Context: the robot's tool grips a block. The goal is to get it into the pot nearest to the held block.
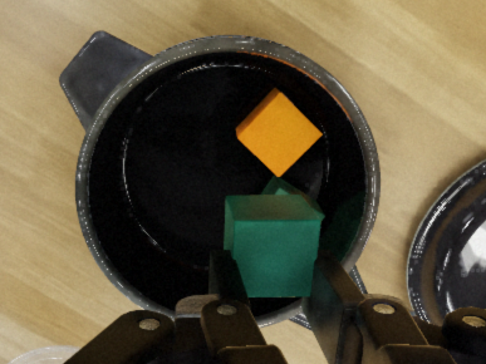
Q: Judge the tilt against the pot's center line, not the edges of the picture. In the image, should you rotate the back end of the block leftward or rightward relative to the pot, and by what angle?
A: Leftward, 5°
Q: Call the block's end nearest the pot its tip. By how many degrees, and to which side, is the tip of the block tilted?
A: 5° to the left
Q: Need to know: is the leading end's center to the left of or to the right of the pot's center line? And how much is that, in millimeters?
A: Right, 12.2 mm
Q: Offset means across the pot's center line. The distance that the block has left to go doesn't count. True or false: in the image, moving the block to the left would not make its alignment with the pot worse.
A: True
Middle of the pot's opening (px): [224, 201]
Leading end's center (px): [261, 230]
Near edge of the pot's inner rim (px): [204, 52]
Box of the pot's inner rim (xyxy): [86, 51, 370, 324]
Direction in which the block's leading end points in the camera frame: [0.00, -0.41, 0.91]
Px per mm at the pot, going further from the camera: 2.4
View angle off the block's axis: 23 degrees
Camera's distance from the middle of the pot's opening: 22.2 cm
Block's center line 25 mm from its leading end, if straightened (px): [267, 257]
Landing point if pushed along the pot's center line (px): [254, 201]
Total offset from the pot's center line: 12.3 mm
